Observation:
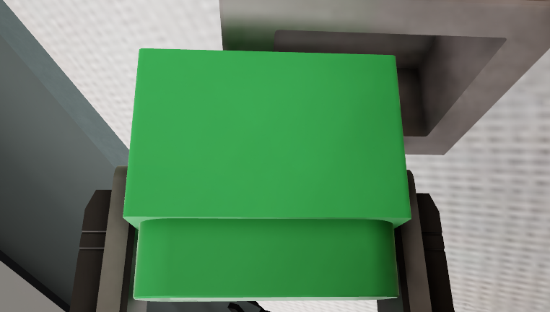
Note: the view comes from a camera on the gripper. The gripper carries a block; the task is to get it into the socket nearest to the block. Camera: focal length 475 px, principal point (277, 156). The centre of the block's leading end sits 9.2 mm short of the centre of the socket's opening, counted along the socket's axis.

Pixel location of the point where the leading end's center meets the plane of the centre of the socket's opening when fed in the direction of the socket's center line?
(264, 79)
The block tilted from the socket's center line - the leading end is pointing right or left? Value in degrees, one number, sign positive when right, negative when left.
0
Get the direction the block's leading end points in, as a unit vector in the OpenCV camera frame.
[-0.01, -0.95, 0.32]
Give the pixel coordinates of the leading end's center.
(264, 105)
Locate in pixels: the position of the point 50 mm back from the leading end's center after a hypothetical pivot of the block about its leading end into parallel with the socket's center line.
(262, 275)
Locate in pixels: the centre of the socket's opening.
(365, 93)
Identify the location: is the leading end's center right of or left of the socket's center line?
Left
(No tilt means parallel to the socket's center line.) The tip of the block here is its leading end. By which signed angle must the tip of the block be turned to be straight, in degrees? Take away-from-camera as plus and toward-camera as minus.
+4°
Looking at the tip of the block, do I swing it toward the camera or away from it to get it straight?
Away
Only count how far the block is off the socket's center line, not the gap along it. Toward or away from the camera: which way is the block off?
Toward the camera
